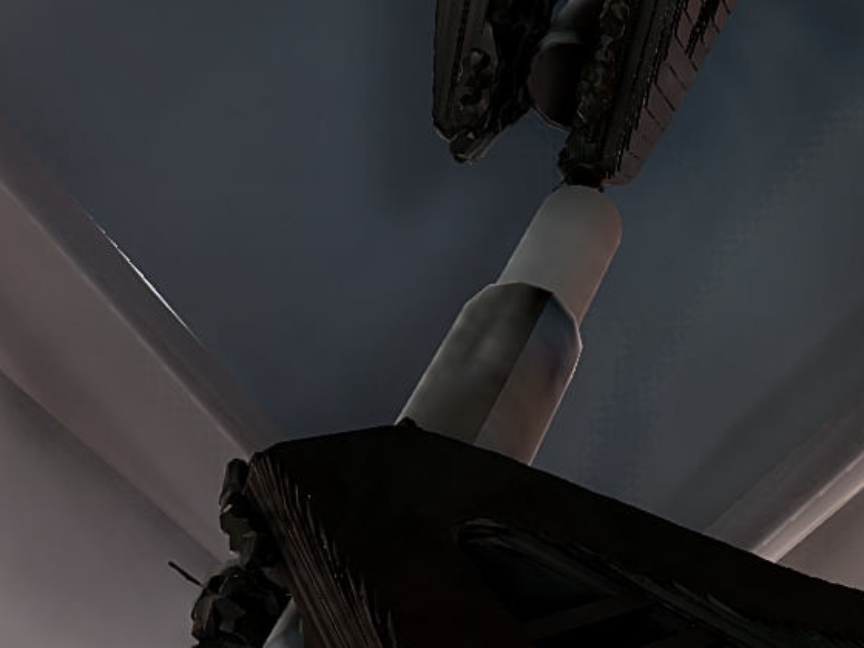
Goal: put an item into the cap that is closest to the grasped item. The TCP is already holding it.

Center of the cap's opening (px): [574, 85]
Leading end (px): [579, 225]
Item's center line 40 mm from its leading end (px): [476, 421]
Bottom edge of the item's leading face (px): [578, 265]
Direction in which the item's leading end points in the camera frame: [0.24, -0.35, 0.91]
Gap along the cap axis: 17.7 mm
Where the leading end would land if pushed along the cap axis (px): [626, 151]
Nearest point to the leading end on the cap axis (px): [522, 155]
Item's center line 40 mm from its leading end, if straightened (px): [444, 434]

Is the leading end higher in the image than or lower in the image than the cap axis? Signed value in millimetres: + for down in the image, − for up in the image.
6.3

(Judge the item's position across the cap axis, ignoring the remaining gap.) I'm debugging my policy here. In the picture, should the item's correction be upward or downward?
Upward

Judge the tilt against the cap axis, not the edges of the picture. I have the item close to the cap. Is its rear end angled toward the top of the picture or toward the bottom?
Top

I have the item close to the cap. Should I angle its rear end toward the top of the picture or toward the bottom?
Bottom
